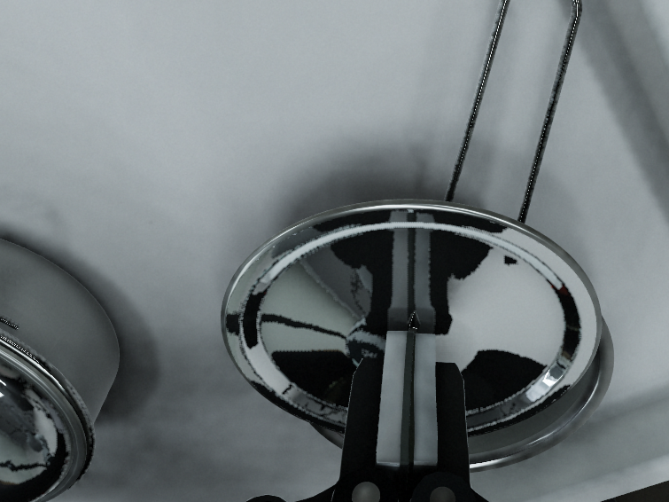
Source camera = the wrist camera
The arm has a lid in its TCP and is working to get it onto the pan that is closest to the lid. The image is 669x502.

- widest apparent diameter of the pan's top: 329 px
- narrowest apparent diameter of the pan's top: 222 px
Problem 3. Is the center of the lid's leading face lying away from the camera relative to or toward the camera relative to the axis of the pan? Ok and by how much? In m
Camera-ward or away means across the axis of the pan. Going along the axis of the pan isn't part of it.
toward, 0.026 m
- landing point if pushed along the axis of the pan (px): (411, 317)
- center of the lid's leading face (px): (411, 336)
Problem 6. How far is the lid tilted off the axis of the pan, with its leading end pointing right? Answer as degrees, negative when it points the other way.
1
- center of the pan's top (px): (450, 379)
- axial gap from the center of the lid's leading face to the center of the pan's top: 0.007 m
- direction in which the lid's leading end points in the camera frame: [0.01, -0.62, 0.79]
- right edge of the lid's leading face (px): (596, 333)
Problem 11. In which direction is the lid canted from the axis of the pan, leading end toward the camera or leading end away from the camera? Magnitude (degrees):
toward, 6 degrees
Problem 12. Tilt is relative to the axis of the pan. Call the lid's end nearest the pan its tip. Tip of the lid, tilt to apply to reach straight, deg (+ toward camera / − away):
-6°
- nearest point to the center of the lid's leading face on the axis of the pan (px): (451, 399)
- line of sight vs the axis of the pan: 50 degrees
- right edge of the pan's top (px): (614, 374)
